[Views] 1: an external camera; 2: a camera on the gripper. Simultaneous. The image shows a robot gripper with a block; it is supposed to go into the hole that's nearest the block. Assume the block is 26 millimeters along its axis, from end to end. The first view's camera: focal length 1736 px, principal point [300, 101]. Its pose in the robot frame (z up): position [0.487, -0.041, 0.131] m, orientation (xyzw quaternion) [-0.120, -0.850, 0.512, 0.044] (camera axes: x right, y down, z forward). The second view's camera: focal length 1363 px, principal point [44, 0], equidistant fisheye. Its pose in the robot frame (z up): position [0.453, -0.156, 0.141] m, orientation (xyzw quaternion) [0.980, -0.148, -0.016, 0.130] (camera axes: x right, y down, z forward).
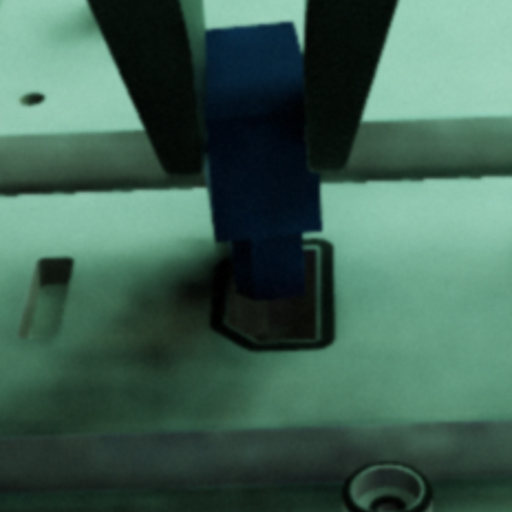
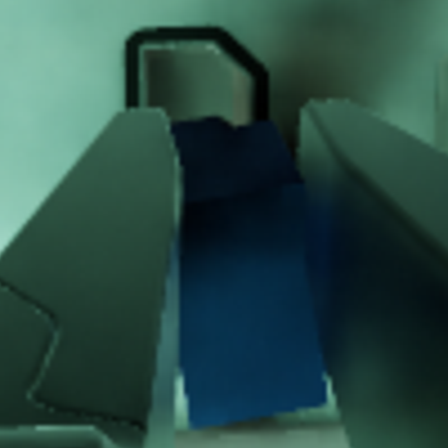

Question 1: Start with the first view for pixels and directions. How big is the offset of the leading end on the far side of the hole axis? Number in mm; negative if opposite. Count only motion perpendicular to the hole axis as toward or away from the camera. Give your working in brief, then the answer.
The first view: leading end at [263, 259], hole at [273, 292]
The second view: leading end at [210, 195], hole at [197, 136]
Let g be the gap along the axis, d the offset away from the first view's camera, and s the offset to the right in the first view
s ≈ -0.8 mm
In the first view it looks 4.1 mm out along the axis: 0.83 g + 0.56 d = 4.1
In the second view it looks 6.0 mm out along the axis: 0.37 g + 0.91 d - 0.2 s = 6.0
Solving: g = 0.8 mm, d = 6.1 mm
Final answer: 6.1
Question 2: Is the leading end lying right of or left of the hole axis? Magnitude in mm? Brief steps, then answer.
Leading end at [263, 259], hole at [273, 292]
Gap along the axis ≈ 0.8 mm
Pushed straight in, it lands at [264, 264]
Its miss has a component of 7.1 px left
Scale that way ≈ 8.42 px/mm
Offset = 7.1 / 8.42 = 0.8 mm
Final answer: left, 0.8 mm
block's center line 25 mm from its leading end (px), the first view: [252, 77]
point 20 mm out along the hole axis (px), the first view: [263, 144]
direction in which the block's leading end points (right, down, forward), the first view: [0.04, 0.87, 0.50]
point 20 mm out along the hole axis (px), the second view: [223, 218]
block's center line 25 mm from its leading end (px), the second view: [244, 304]
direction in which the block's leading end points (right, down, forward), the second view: [0.00, -0.23, 0.97]
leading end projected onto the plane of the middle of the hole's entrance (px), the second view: [209, 192]
